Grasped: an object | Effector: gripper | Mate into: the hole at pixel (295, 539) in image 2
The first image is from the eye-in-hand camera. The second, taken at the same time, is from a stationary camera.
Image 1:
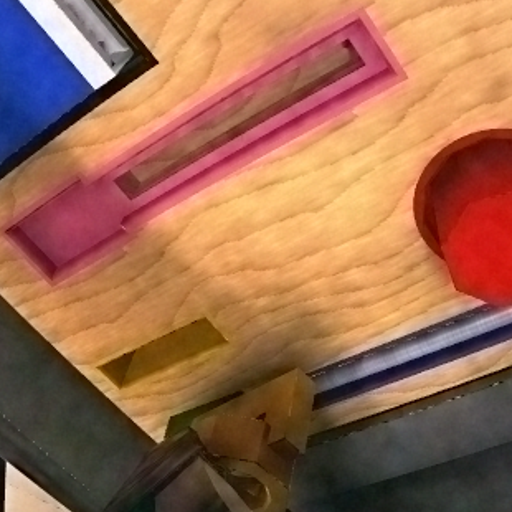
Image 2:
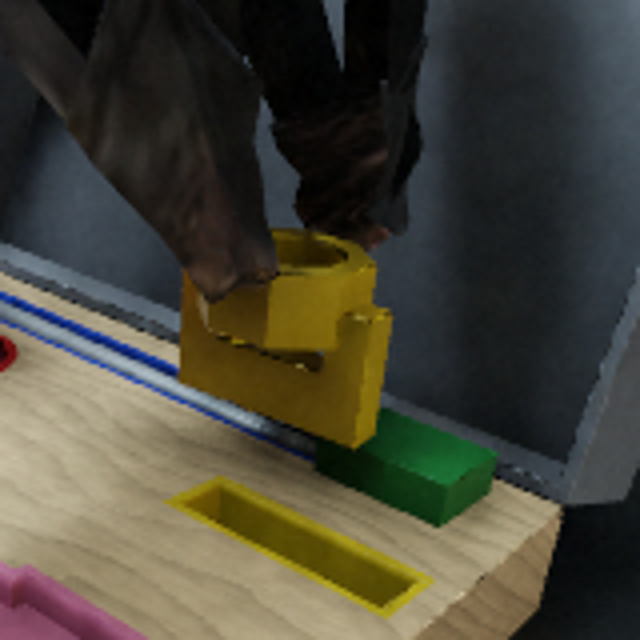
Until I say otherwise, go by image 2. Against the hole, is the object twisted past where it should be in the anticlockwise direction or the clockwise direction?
anticlockwise
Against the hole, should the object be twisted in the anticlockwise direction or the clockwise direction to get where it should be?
clockwise
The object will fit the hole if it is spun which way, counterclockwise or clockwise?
clockwise
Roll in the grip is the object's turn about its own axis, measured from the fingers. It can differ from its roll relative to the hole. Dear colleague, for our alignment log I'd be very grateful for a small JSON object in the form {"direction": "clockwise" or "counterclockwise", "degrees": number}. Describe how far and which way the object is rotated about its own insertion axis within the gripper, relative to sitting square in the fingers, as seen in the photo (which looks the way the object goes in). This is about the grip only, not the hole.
{"direction": "counterclockwise", "degrees": 5}
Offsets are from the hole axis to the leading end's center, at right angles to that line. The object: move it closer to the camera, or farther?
Closer
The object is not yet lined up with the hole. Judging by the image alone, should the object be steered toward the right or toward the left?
Toward the right
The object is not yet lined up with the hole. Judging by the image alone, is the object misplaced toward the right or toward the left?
Toward the left
